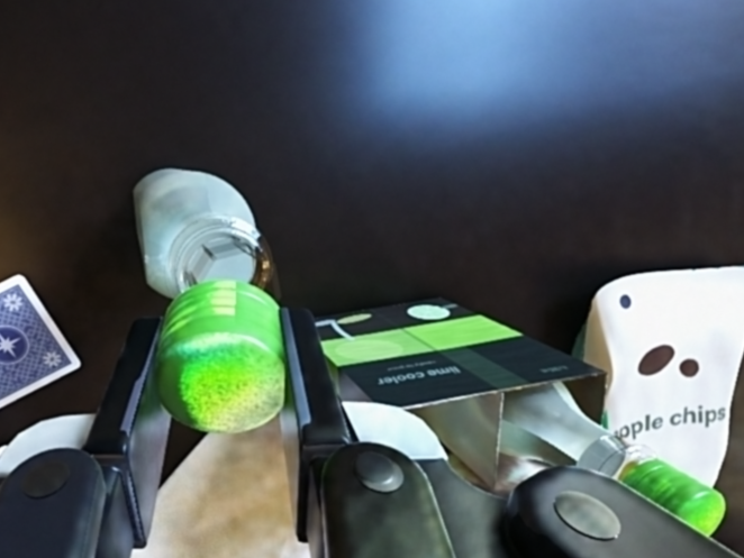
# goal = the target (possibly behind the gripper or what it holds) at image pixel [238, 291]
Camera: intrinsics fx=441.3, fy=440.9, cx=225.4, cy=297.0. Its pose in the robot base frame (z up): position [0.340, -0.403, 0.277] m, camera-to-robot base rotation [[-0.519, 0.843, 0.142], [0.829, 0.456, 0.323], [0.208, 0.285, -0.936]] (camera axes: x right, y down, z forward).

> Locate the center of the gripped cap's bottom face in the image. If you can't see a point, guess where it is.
(224, 330)
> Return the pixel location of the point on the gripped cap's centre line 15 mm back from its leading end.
(221, 379)
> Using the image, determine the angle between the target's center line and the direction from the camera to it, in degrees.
21°
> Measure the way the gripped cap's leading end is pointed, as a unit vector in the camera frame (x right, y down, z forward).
[0.04, -0.54, 0.84]
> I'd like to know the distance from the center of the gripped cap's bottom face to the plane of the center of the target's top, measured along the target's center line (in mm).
6.3 mm
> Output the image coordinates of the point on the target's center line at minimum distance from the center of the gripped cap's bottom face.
(245, 299)
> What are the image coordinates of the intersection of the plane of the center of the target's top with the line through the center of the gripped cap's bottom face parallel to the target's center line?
(218, 320)
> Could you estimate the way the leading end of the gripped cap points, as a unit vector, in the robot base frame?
[-0.36, 0.06, -0.93]
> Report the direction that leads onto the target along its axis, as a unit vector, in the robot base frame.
[0.00, 0.00, -1.00]
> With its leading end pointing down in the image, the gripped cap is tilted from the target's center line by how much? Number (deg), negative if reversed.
-16
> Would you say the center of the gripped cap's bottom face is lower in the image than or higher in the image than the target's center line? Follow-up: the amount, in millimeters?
Lower, 6.6 mm
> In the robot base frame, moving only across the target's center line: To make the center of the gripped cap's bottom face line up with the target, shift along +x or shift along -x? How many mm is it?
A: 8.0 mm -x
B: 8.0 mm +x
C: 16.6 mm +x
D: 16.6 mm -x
A
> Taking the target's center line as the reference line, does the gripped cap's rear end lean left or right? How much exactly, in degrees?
Left, 14°
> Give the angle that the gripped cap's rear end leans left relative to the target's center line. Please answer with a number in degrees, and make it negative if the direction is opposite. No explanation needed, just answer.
14
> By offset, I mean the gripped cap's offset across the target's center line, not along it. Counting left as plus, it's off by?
4.4 mm
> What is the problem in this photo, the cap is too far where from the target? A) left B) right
A
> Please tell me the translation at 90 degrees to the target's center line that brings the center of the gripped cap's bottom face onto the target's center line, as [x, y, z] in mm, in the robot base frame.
[-8.0, 0.2, 0.0]
